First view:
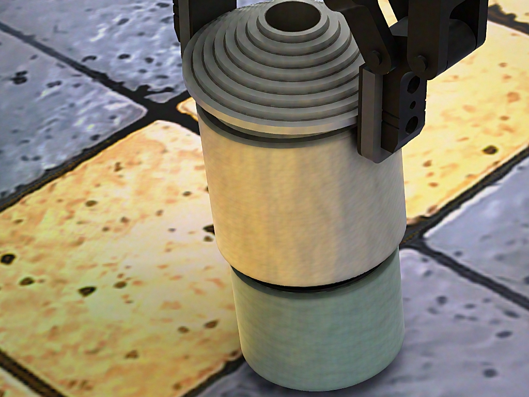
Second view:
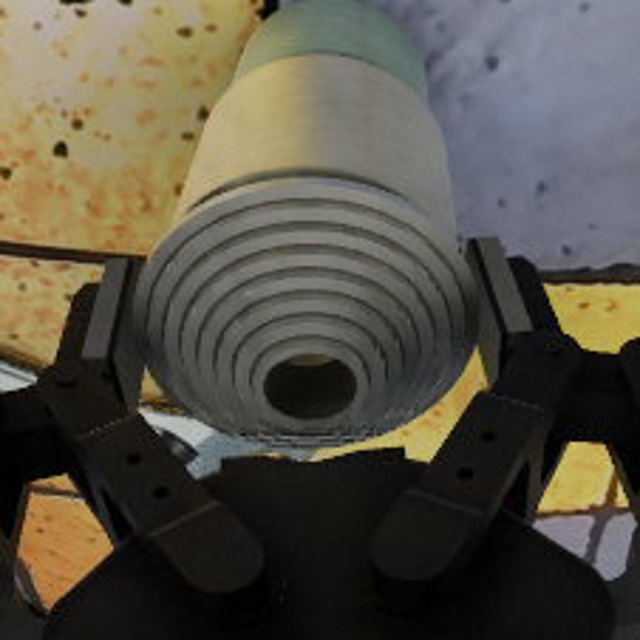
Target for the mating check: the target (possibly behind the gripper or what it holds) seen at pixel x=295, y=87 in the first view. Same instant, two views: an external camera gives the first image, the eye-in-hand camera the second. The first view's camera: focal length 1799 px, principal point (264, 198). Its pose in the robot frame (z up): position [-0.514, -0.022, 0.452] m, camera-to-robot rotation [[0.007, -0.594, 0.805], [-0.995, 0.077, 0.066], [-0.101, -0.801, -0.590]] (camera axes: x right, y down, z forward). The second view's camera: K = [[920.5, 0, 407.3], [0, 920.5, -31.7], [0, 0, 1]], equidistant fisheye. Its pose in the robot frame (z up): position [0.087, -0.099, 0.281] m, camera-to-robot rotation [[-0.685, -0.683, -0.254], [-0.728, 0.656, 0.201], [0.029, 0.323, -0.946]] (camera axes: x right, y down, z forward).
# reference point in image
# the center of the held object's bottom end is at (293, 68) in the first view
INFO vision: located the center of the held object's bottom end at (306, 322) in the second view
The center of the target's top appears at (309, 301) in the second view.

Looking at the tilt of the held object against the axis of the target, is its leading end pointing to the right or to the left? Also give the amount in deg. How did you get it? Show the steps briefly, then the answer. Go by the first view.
Leading end at (293, 68)
20 mm back along its center line: (292, 18)
If it were straight, that would be at (287, 17)
The difference has a component of 5.0 px to the right
At about 3.01 px/mm, that's 5.0 / 3.01 = 1.7 mm
Its tail end leans asin(1.7 / 20) = 5° that way, so its leading end points to the left
So: Left, 5°
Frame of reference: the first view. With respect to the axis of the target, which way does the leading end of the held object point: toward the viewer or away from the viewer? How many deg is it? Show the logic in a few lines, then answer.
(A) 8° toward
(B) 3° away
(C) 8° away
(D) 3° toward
Leading end at (293, 68)
20 mm back along its center line: (292, 18)
If it were straight, that would be at (287, 17)
The difference has a component of 1.6 px toward the viewer
At about 1.54 px/mm, that's 1.6 / 1.54 = 1.0 mm
Its tail end leans asin(1.0 / 20) = 3° that way, so its leading end points away from the viewer
So: B
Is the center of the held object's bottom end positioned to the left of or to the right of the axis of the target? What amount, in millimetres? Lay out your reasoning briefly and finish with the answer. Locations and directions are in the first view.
Leading end at (293, 68), target at (295, 87)
Gap along the axis ≈ 7.5 mm
Pushed straight on, it lands at (295, 86)
Its miss has a component of 0.5 px to the left
Scale that way ≈ 2.93 px/mm
Offset = 0.5 / 2.93 = 0.2 mm
So: Left, 0.2 mm
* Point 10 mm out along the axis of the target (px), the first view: (293, 62)
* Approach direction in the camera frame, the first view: [0.10, 0.80, 0.59]
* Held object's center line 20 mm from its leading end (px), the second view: (310, 384)
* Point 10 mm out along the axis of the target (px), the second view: (306, 330)
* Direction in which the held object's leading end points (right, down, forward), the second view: [-0.12, -0.30, 0.95]
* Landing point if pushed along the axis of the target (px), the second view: (308, 301)
